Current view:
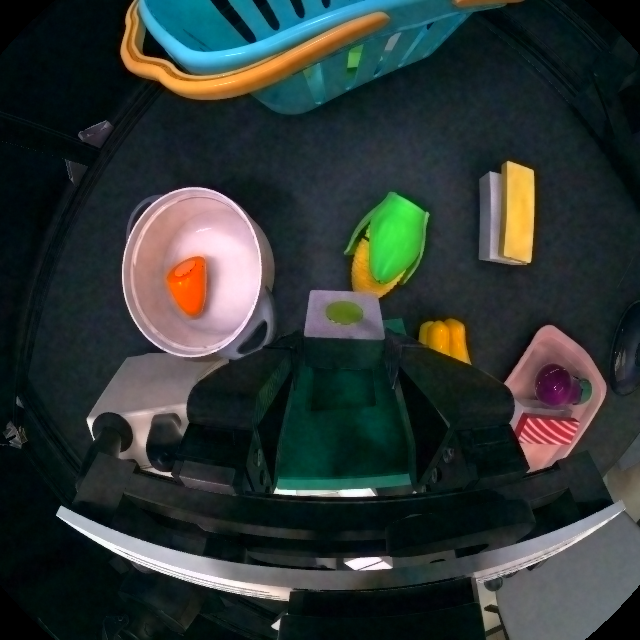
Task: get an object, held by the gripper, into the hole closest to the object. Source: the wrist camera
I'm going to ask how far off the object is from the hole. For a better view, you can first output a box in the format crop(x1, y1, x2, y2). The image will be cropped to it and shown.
crop(270, 260, 450, 440)
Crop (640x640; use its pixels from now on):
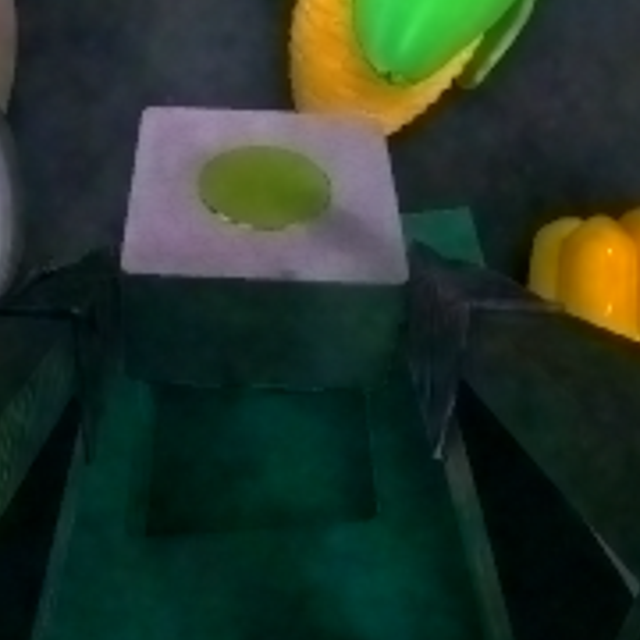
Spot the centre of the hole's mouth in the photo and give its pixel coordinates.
(250,431)
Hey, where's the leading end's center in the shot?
(255,295)
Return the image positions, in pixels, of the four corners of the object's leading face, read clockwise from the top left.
(143,212), (365,221), (386,393), (123,383)
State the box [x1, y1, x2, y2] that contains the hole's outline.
[122, 335, 379, 538]
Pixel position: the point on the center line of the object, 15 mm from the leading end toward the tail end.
(261,220)
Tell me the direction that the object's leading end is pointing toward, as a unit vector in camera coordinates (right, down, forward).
[-0.01, 0.77, 0.64]
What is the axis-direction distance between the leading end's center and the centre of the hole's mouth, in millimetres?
19
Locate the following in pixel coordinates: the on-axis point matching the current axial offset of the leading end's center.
(233,348)
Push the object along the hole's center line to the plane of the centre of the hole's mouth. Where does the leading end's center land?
(270,379)
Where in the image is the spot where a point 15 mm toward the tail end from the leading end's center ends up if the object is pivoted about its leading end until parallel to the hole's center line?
(241,217)
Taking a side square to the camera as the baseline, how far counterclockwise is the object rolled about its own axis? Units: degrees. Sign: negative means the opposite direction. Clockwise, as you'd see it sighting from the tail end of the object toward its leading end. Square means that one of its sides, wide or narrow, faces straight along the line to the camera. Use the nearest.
3
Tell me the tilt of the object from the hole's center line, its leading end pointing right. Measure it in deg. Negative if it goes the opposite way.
-10
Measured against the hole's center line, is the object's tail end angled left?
no
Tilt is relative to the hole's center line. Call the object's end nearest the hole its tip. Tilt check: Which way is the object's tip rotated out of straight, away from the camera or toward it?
The tip is rotated 4° away from the camera.
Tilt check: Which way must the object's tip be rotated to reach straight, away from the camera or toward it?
The tip must be rotated 4° toward the camera.
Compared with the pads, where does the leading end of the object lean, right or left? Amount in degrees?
0°
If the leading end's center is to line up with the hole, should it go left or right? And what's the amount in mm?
5 mm left
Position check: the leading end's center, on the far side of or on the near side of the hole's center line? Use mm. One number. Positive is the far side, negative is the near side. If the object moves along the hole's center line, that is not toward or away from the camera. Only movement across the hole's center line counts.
10
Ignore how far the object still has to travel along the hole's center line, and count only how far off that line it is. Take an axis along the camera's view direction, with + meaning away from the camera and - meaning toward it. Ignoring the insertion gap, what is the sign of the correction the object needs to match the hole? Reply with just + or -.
-
